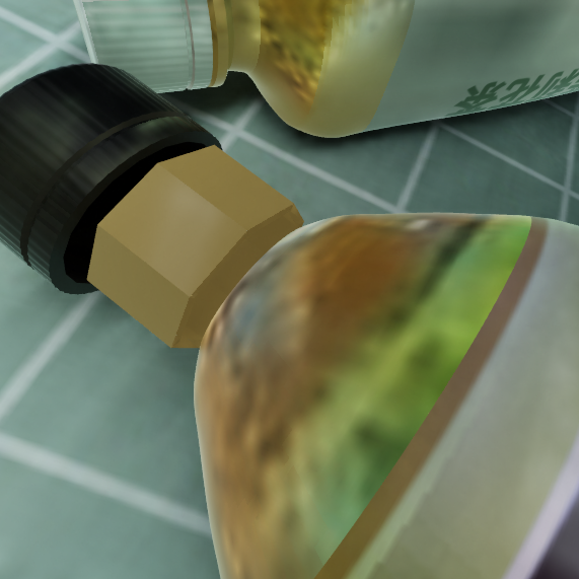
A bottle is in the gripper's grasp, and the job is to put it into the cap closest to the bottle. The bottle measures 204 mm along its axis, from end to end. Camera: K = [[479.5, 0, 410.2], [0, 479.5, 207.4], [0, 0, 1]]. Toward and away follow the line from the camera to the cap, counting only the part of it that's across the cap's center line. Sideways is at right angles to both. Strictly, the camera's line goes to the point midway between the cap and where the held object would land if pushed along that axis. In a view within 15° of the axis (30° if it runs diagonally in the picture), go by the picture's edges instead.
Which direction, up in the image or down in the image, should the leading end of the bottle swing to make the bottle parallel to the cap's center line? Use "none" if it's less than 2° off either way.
none

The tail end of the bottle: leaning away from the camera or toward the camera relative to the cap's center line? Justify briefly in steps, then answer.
Leading end at (168, 218)
50 mm back along its center line: (451, 436)
If it were straight, that would be at (445, 435)
The difference has a component of 6.2 px toward the camera
At about 2.03 px/mm, that's 6.2 / 2.03 = 3.1 mm
Its tail end leans asin(3.1 / 50) = 4° that way, so its leading end points away from the camera
Answer: toward

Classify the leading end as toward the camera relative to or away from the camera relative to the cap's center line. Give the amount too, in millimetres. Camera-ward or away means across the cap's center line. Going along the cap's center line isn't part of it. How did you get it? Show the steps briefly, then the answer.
Leading end at (168, 218), cap at (148, 213)
Gap along the axis ≈ 4.8 mm
Pushed straight in, it lands at (143, 198)
Its miss has a component of 14.3 px toward the camera
Scale that way ≈ 3.16 px/mm
Offset = 14.3 / 3.16 = 4.5 mm
Answer: toward, 4.5 mm

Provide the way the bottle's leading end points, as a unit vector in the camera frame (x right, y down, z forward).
[-0.81, -0.58, 0.11]

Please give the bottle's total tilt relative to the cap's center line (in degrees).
4°
